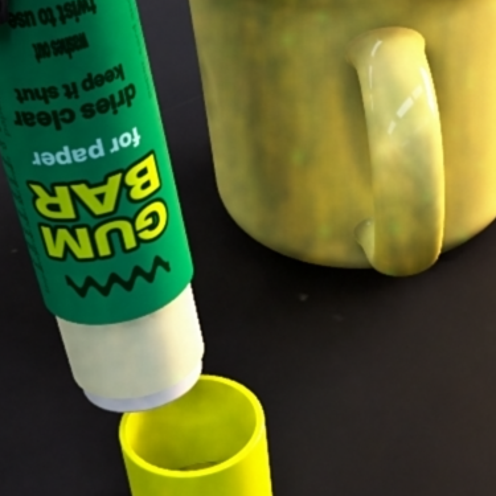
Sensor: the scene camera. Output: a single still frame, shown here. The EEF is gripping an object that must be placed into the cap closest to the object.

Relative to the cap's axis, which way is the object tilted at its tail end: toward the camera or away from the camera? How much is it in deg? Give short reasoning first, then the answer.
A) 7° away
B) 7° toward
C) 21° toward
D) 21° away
If it were straight, the object would be seen about 48° from end-on
It's seen about 55° from end-on
Its tail end leans 55 - 48 = 7° away from the camera, so its lower end points toward the camera
So: A
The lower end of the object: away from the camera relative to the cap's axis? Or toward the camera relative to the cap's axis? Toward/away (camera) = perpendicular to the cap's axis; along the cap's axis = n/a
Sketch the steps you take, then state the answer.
Lower end at x=143, y=377, cap at x=191, y=423
Gap along the axis ≈ 11.8 mm
Pushed straight in, it lands at x=150, y=418
Its miss has a component of 12.6 px away from the camera
Scale that way ≈ 3.26 px/mm
Offset = 12.6 / 3.26 = 3.9 mm
So: Away
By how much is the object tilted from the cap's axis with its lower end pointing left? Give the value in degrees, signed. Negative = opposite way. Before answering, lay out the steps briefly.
Lower end at x=143, y=377
50 mm back along its center line: x=87, y=161
If it were straight, that would be at x=104, y=174
The difference has a component of 15.2 px left
At about 5.52 px/mm, that's 15.2 / 5.52 = 2.8 mm
Its tail end leans asin(2.8 / 50) = 3° that way, so its lower end points right
So: -3
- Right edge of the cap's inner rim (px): x=256, y=412
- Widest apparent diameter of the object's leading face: 121 px
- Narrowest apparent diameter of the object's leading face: 68 px
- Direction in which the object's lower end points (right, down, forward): [0.13, 0.79, 0.60]
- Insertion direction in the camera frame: [0.05, 0.73, 0.68]
